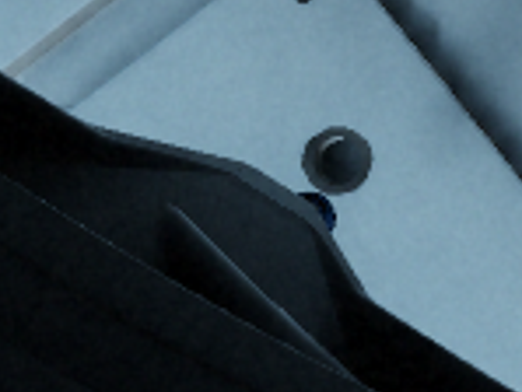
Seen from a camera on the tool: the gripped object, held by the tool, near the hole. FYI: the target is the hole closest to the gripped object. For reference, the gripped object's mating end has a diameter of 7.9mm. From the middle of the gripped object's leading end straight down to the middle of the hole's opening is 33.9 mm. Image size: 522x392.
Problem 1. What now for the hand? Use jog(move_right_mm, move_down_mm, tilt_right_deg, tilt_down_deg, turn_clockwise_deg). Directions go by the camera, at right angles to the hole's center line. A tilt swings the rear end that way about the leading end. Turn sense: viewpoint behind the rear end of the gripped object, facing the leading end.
jog(-0.5, -9.0, 15, -2, 0)
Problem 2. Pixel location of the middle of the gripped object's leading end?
(311, 217)
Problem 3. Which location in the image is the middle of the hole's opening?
(337, 161)
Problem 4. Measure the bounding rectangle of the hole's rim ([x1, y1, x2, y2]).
[313, 137, 361, 184]
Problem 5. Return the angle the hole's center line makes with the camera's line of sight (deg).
7
